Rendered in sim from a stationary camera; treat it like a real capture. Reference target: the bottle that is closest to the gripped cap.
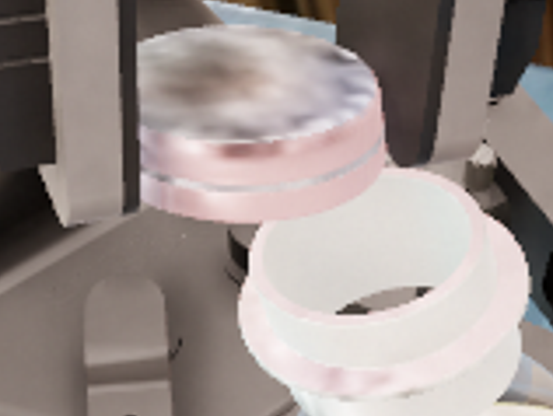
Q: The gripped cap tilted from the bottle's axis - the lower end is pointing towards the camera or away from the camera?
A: towards

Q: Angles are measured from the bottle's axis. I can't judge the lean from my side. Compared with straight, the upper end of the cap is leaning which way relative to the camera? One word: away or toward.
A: away

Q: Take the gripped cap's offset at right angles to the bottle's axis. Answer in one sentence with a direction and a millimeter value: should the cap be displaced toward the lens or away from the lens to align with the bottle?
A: It should be displaced 3.6 mm toward the lens.

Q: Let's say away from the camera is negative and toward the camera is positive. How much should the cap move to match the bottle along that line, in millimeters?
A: +3.6 mm

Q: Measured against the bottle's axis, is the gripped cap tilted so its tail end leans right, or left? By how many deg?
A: 14° right

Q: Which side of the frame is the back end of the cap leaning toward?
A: Right

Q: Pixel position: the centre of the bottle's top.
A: (365, 240)

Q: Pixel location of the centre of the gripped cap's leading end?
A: (243, 152)

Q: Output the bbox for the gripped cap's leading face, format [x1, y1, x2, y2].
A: [101, 91, 385, 224]

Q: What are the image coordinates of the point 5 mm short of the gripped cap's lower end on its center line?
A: (244, 107)

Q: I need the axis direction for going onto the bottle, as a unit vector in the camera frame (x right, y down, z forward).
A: [0.21, 0.74, 0.63]

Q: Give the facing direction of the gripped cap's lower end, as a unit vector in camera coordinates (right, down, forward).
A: [-0.02, 0.85, 0.52]

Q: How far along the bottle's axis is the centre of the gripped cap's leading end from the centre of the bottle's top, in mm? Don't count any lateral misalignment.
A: 12.1 mm

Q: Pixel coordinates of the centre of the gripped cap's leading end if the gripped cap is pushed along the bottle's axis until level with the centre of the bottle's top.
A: (269, 241)

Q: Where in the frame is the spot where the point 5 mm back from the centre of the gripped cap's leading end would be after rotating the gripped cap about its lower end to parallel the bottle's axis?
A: (232, 112)

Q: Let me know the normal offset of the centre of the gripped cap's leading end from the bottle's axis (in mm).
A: 10.4
